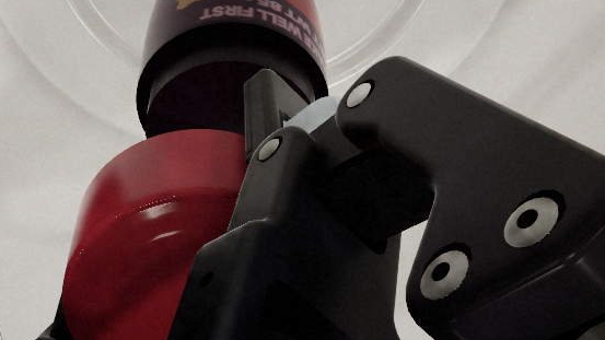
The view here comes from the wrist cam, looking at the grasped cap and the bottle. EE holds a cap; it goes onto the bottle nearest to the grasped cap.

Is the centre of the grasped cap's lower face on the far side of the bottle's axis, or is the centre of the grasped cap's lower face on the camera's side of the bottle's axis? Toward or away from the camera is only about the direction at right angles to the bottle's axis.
camera's side
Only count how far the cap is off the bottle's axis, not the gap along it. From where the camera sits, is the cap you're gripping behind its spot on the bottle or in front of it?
In front
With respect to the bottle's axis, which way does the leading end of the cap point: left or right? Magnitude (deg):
left, 3 deg
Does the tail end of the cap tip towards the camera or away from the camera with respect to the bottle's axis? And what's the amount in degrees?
towards, 8 deg
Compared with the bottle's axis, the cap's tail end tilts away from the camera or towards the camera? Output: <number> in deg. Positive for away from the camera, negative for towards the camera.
-8
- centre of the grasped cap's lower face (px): (199, 234)
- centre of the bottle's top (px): (231, 133)
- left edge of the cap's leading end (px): (76, 232)
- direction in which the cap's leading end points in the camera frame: [-0.04, -0.48, 0.87]
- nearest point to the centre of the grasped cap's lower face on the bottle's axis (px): (227, 247)
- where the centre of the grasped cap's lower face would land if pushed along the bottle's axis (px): (208, 120)
